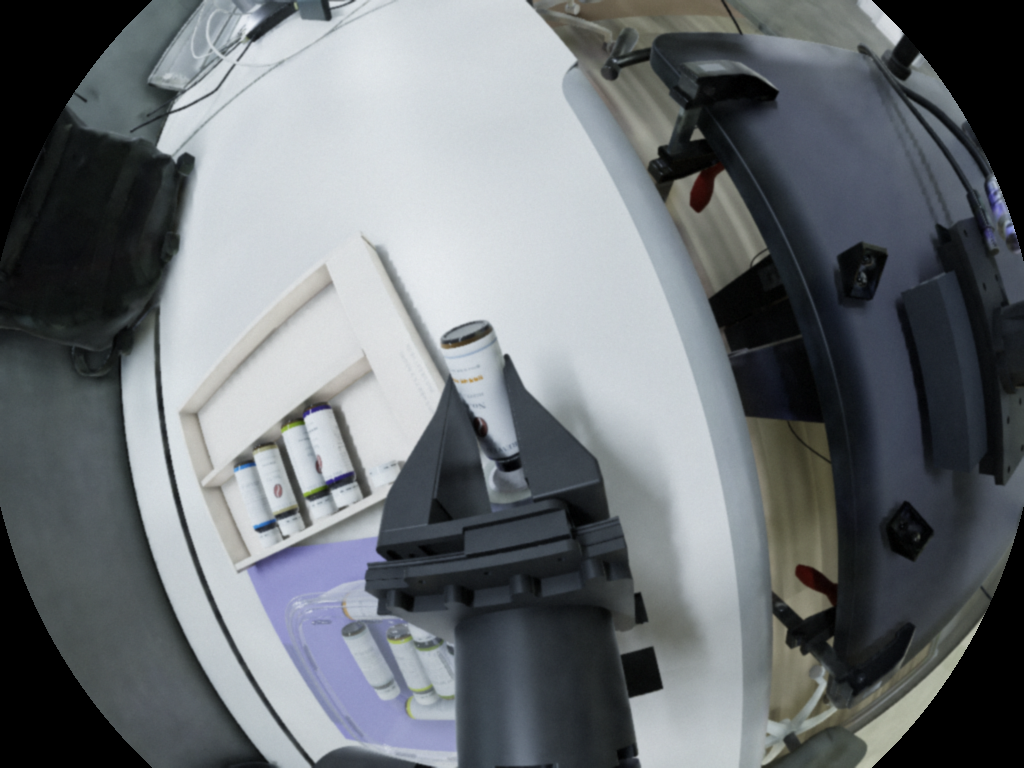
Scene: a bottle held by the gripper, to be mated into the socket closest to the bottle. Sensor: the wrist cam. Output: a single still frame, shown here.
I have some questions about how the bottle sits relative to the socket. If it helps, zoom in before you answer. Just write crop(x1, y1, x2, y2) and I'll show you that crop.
crop(350, 290, 610, 550)
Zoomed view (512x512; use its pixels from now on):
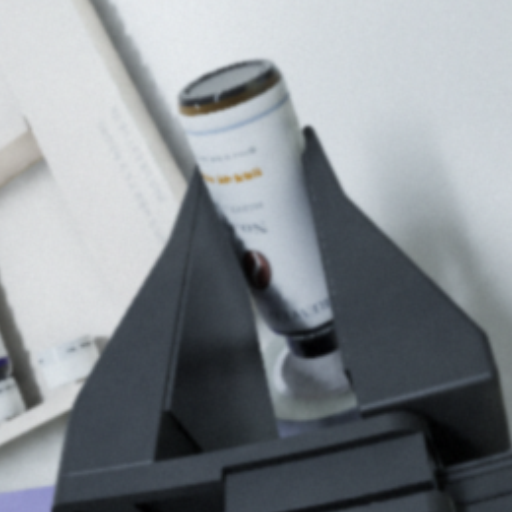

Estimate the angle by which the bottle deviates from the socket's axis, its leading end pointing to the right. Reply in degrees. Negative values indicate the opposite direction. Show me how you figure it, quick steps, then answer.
Leading end at [319, 335]
50 mm back along its center line: [254, 161]
If it were straight, that would be at [231, 167]
The difference has a component of 23.6 px to the right
At about 4.5 px/mm, that's 23.6 / 4.5 = 5.2 mm
Its rear end leans asin(5.2 / 50) = 6° that way, so its leading end points to the left
Answer: -6

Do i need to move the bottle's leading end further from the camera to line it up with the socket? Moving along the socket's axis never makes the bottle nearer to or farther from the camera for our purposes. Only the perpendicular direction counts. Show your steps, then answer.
Leading end at [319, 335], socket at [331, 353]
Gap along the axis ≈ 10.1 mm
Pushed straight in, it lands at [335, 363]
Its miss has a component of 10.3 px nearer to the camera
Scale that way ≈ 2.18 px/mm
Offset = 10.3 / 2.18 = 4.7 mm
Answer: Yes

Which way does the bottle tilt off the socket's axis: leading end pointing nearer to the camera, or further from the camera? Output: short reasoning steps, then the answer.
Leading end at [319, 335]
50 mm back along its center line: [254, 161]
If it were straight, that would be at [231, 167]
The difference has a component of 3.7 px nearer to the camera
At about 1.4 px/mm, that's 3.7 / 1.4 = 2.6 mm
Its rear end leans asin(2.6 / 50) = 3° that way, so its leading end points further from the camera
Answer: Further
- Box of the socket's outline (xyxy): [281, 317, 383, 393]
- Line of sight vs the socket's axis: 55 deg
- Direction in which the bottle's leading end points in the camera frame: [0.29, 0.86, 0.41]
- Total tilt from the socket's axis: 7 deg
